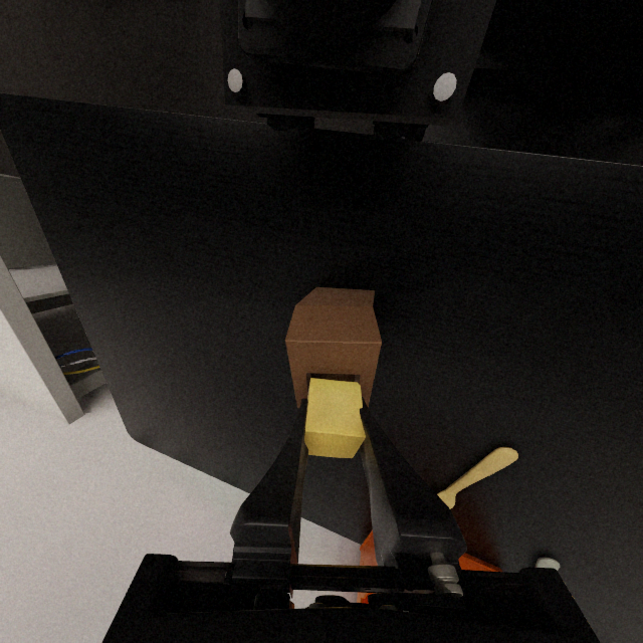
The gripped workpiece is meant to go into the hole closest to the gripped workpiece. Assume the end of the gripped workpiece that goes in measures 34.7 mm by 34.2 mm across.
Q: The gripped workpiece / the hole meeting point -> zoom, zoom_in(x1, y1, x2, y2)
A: zoom_in(260, 330, 400, 470)
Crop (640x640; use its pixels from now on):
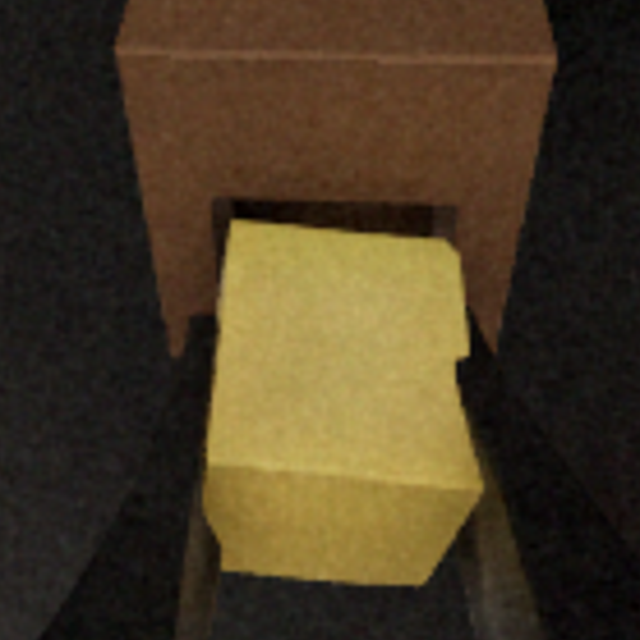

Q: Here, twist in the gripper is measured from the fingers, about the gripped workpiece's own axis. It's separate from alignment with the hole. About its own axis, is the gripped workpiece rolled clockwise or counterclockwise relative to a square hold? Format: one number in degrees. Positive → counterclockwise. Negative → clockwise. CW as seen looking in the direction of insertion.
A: -7.1

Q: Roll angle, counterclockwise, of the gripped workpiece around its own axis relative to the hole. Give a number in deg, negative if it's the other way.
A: -8.3

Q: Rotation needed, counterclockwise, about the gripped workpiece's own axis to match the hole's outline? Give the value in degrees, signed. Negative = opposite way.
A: 8.3

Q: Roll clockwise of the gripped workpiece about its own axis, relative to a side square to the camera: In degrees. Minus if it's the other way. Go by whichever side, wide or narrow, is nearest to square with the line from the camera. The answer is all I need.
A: 9.1

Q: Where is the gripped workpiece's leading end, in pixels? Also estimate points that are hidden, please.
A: (327, 291)

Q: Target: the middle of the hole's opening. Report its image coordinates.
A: (331, 273)

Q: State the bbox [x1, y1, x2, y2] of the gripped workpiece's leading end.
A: [212, 216, 458, 356]

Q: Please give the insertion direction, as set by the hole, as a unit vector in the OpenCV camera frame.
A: [0.06, -0.61, 0.79]

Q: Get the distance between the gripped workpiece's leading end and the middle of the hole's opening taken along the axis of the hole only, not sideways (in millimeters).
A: 4.5 mm

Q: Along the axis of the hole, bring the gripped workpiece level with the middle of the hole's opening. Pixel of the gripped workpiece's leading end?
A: (328, 267)
